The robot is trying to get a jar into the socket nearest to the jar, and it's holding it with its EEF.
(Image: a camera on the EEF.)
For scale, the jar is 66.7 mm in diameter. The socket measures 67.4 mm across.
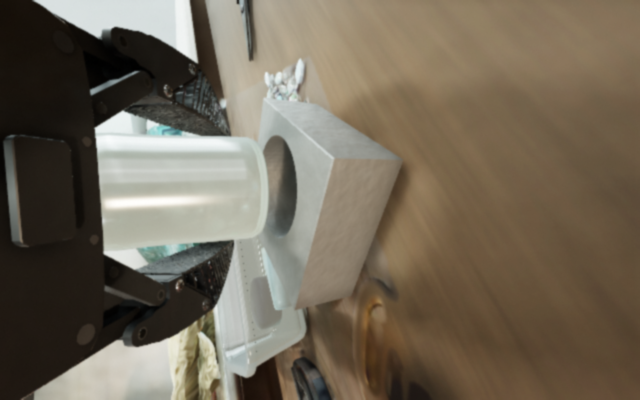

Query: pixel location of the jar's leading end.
(257, 187)
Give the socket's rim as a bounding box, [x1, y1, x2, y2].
[259, 135, 297, 237]
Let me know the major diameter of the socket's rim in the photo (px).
103 px
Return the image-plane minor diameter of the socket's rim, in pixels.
38 px
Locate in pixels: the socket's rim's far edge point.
(259, 187)
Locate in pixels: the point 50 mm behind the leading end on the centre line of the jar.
(175, 190)
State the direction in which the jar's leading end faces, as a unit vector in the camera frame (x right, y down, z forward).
[0.90, -0.05, 0.43]
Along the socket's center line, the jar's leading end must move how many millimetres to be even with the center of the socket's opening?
9 mm
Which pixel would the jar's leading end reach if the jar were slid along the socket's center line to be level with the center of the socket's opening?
(270, 187)
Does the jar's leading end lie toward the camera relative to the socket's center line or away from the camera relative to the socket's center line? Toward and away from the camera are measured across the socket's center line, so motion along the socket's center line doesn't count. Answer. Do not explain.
Away
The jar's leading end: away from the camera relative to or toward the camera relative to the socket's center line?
Away
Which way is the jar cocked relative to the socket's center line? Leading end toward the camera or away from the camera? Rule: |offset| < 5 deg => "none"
none
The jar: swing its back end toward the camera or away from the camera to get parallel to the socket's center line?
Toward
